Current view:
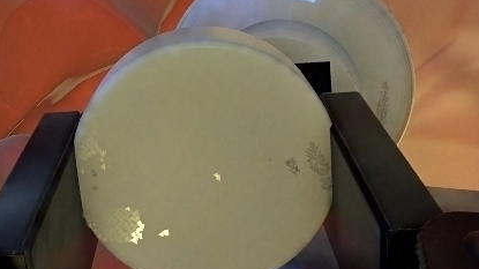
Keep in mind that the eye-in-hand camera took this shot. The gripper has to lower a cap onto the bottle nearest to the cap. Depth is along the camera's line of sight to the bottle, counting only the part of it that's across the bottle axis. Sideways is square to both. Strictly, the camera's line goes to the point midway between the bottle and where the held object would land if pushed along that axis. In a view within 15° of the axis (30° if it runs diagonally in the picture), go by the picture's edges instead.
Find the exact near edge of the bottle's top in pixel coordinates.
(308, 43)
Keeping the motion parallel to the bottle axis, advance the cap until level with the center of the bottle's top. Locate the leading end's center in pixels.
(220, 116)
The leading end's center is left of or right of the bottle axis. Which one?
Left
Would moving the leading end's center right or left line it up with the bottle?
Right
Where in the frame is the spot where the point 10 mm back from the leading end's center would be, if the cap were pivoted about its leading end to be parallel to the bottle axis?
(191, 168)
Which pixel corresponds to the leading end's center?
(204, 144)
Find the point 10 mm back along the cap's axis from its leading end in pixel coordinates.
(205, 169)
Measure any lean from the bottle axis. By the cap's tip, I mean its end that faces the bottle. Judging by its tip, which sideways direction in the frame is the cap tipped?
Left
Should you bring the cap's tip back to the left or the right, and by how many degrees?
The right, 11°
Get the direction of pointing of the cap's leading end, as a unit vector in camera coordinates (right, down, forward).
[0.00, -0.23, 0.97]
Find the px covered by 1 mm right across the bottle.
5.4
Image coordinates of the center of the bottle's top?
(275, 119)
